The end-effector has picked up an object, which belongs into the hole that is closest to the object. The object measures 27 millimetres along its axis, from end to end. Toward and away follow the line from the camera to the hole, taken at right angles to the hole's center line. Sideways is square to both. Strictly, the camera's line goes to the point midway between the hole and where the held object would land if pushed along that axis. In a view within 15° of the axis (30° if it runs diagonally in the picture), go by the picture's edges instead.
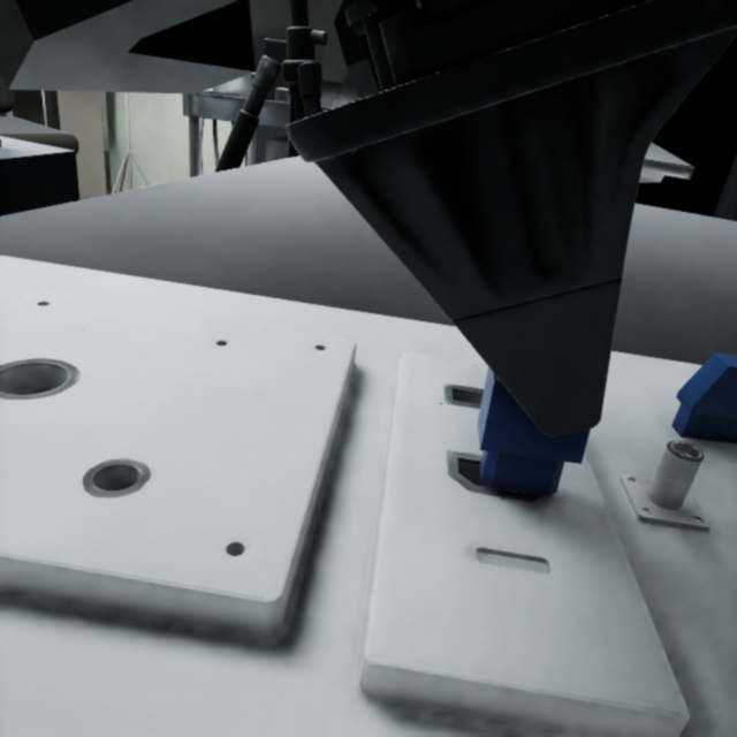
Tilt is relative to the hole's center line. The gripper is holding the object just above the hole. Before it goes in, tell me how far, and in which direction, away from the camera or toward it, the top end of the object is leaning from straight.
2 degrees, away from the camera

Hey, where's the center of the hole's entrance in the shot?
(497, 476)

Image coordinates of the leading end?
(517, 481)

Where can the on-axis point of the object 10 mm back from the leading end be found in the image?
(526, 443)

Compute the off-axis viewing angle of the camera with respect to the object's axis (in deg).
59

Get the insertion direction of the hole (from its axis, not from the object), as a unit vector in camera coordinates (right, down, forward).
[-0.13, 0.89, 0.44]

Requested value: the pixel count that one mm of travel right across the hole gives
4.4

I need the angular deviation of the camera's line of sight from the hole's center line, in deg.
56

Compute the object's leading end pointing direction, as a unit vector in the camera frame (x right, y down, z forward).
[-0.10, 0.91, 0.40]

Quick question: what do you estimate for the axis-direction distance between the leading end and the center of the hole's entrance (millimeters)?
1.5

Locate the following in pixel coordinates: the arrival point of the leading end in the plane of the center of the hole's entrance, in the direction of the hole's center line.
(516, 487)

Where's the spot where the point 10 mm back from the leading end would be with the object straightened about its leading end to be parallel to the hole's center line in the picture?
(528, 445)

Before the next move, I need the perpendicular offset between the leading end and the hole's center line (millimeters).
5.1
